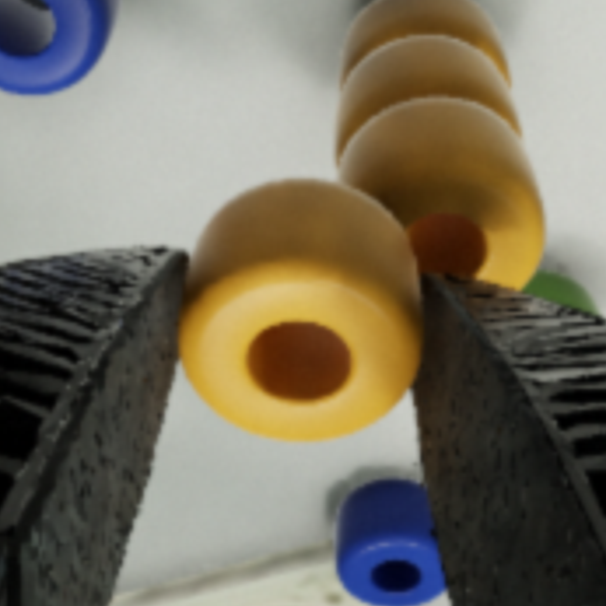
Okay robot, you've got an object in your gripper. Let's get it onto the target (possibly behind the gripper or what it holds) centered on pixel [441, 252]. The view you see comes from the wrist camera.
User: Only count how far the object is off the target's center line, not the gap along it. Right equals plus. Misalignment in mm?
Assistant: -18 mm
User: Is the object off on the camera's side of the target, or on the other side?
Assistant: the camera's side
